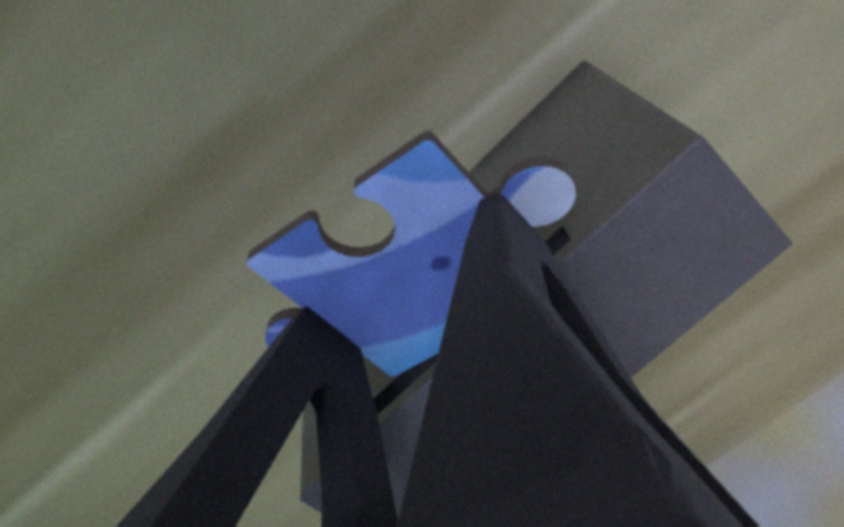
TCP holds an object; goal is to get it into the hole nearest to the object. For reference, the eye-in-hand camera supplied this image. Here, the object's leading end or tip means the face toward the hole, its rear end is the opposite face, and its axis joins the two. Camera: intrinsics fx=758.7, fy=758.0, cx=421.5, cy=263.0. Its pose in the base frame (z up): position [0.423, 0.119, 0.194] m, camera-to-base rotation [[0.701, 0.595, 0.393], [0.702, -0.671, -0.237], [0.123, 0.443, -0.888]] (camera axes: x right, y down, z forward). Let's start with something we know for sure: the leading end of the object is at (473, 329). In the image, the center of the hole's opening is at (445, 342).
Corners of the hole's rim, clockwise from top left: (336, 432), (562, 225), (571, 238), (336, 451)
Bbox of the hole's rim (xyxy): [336, 225, 571, 451]
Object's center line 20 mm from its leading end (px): (407, 268)
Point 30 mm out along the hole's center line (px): (339, 256)
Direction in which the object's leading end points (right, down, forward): [0.62, 0.57, 0.54]
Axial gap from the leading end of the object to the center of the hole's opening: 5.2 mm
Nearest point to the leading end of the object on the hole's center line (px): (428, 328)
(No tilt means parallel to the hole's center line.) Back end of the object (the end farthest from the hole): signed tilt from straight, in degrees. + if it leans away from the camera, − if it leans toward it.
-9°
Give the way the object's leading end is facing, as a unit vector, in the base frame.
[0.99, -0.08, -0.15]
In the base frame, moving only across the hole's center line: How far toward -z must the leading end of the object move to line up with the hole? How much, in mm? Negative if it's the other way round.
12.4
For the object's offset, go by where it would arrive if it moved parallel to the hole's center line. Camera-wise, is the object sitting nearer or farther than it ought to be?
nearer
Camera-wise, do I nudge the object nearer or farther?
farther
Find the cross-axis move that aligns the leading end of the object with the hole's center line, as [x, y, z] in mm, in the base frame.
[0.0, -9.7, -12.4]
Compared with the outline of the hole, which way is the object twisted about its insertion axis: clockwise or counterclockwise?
It's twisted clockwise.
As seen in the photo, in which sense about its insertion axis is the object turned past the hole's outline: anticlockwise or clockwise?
clockwise
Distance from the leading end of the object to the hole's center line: 15.8 mm
